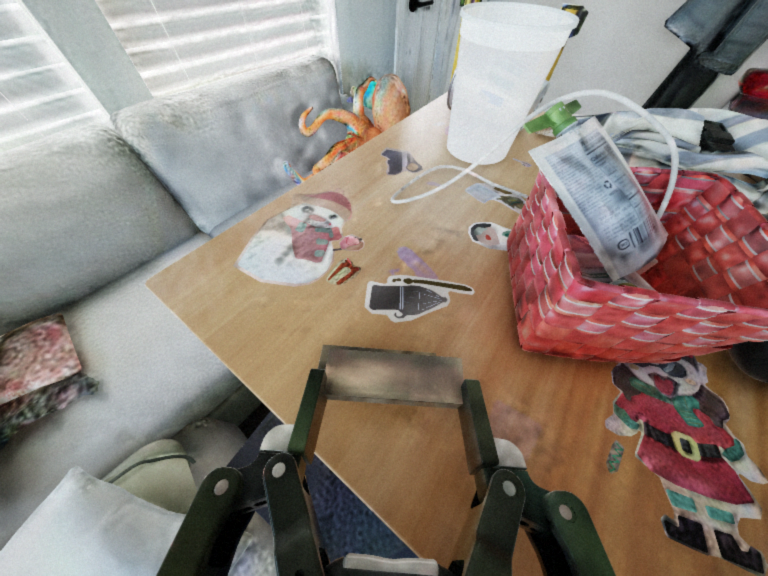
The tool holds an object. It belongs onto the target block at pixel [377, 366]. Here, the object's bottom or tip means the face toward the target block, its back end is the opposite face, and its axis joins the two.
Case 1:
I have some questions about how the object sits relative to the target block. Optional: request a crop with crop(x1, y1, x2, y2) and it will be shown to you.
crop(230, 200, 530, 500)
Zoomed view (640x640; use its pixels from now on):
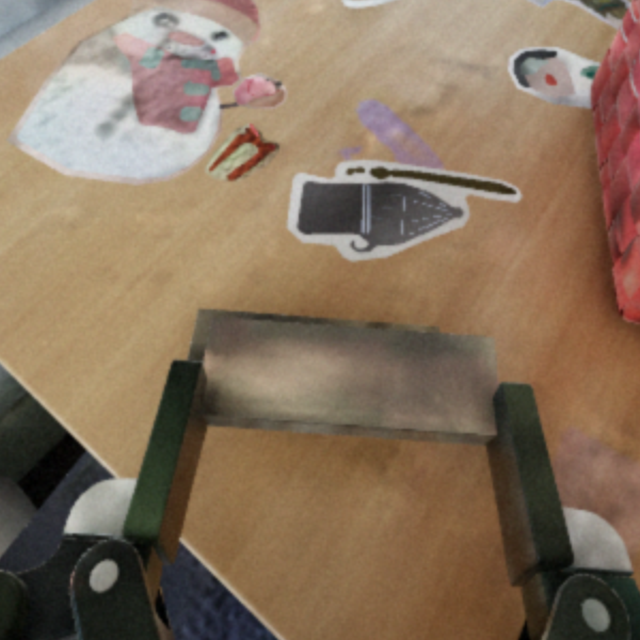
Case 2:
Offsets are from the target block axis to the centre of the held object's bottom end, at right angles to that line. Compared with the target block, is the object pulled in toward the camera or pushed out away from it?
Pulled in
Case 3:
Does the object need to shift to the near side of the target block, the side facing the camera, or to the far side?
far
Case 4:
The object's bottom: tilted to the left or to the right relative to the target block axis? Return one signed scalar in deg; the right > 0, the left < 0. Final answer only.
0
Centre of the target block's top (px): (315,355)
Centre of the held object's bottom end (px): (347,387)
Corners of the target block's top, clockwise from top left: (197,306), (440,324), (444,410), (179,389)
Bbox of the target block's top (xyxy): [179, 306, 444, 410]
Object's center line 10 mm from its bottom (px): (349,378)
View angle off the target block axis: 17 deg
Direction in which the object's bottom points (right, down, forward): [-0.02, 0.55, 0.83]
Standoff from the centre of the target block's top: 7.0 mm
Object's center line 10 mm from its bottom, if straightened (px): (349,377)
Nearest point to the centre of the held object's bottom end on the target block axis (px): (315,348)
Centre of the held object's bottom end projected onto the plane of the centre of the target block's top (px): (346,394)
